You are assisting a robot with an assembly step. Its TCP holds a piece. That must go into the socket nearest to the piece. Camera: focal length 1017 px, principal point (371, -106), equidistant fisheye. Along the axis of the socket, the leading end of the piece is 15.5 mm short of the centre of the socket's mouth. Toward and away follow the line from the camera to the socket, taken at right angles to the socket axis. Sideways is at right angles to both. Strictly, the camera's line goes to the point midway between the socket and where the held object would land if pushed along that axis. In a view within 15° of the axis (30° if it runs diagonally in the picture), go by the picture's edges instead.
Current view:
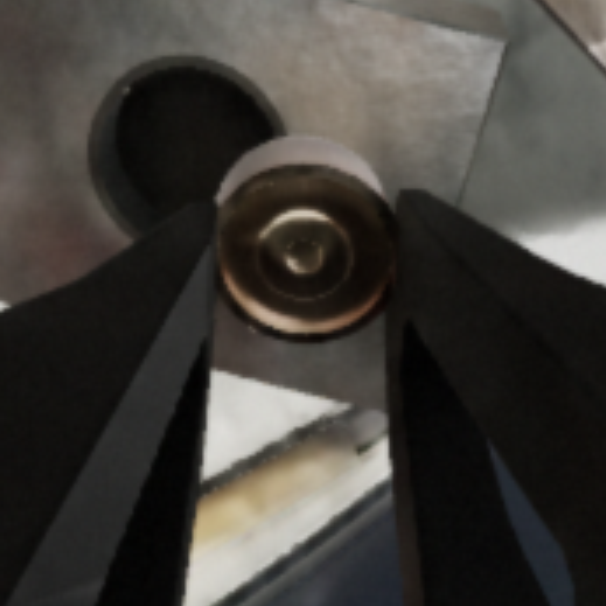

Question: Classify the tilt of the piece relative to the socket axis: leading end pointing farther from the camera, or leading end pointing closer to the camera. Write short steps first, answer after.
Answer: Leading end at (301, 220)
10 mm back along its center line: (301, 258)
If it were straight, that would be at (292, 261)
The difference has a component of 4.9 px closer to the camera
At about 8.84 px/mm, that's 4.9 / 8.84 = 0.6 mm
Its tail end leans asin(0.6 / 10) = 3° that way, so its leading end points farther from the camera
=> Farther
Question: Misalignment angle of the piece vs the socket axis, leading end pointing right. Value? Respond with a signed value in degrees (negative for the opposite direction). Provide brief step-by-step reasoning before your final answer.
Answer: Leading end at (301, 220)
10 mm back along its center line: (301, 258)
If it were straight, that would be at (292, 261)
The difference has a component of 7.4 px right
At about 10.06 px/mm, that's 7.4 / 10.06 = 0.7 mm
Its tail end leans asin(0.7 / 10) = 4° that way, so its leading end points left
=> -4
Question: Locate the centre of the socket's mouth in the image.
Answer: (188, 162)
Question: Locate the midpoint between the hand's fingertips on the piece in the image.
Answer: (304, 249)
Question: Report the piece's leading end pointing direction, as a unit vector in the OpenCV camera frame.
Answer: [-0.06, -0.08, 1.00]
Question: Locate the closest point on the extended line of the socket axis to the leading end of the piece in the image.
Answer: (160, 211)
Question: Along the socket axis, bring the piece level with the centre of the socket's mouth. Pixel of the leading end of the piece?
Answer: (313, 170)
